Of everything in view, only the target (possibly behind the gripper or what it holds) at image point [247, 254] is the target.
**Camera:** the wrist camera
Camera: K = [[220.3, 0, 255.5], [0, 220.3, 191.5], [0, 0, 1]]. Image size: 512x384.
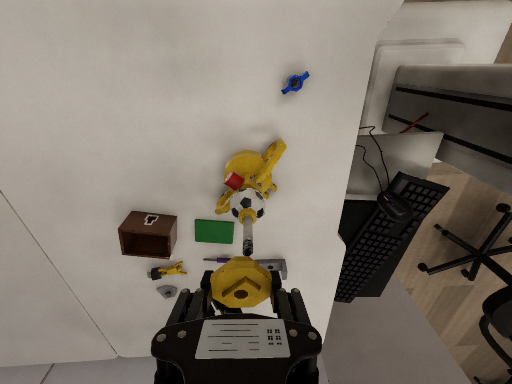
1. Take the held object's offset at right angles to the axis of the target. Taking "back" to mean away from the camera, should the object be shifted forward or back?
forward

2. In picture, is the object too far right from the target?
No

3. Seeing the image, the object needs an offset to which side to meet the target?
The right
